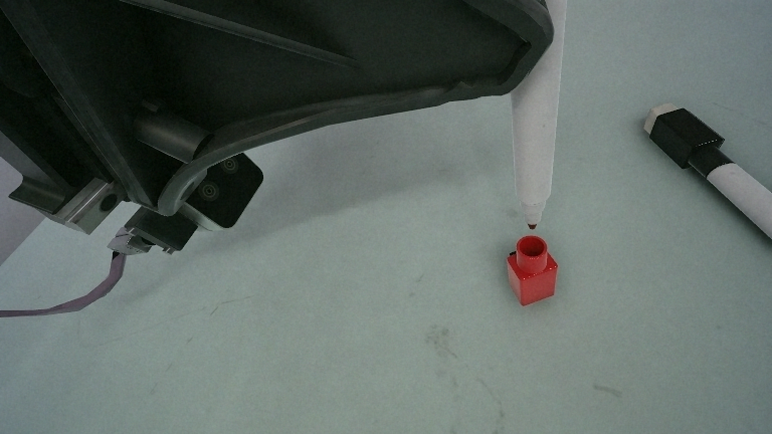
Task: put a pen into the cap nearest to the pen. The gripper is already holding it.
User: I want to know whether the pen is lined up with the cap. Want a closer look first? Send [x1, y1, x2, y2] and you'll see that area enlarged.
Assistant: [500, 170, 610, 280]
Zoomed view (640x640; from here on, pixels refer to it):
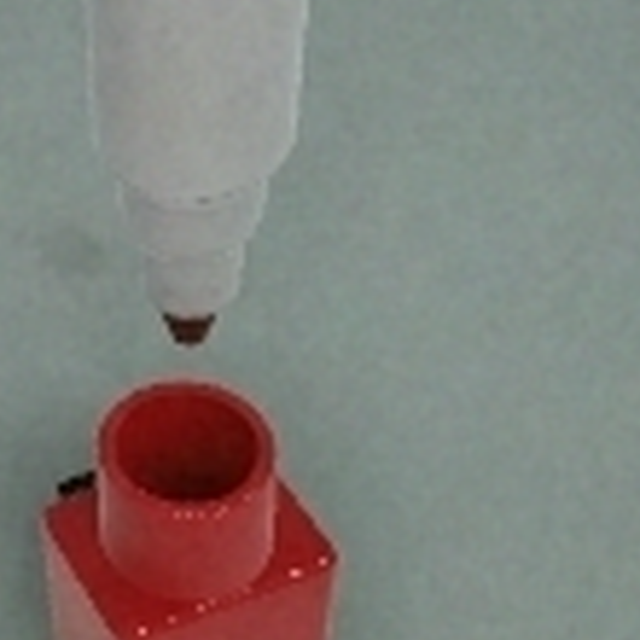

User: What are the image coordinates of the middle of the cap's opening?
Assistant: (184, 446)

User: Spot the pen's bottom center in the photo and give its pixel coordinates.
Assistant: (188, 336)

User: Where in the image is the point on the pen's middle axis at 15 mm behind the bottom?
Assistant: (191, 171)

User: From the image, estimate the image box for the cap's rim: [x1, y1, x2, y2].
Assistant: [113, 391, 258, 503]

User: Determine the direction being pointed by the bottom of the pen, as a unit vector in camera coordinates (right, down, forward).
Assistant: [0.35, 0.59, 0.73]

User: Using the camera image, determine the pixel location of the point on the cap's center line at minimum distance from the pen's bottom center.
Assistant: (184, 423)

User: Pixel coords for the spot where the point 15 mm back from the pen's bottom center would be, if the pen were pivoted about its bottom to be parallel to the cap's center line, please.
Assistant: (189, 168)

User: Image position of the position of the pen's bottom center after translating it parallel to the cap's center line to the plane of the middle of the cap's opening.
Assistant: (188, 360)

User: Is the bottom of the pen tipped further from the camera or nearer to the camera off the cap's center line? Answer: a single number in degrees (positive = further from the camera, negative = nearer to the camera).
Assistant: 0.8

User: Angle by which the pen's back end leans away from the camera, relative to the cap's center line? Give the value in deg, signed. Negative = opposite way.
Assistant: -0.8

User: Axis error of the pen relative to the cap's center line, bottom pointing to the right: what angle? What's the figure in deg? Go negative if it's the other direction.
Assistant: -0.3

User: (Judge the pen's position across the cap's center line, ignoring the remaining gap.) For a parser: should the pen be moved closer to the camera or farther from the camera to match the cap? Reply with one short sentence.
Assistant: It should be moved closer to the camera.

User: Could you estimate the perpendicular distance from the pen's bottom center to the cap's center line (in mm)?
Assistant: 5.9
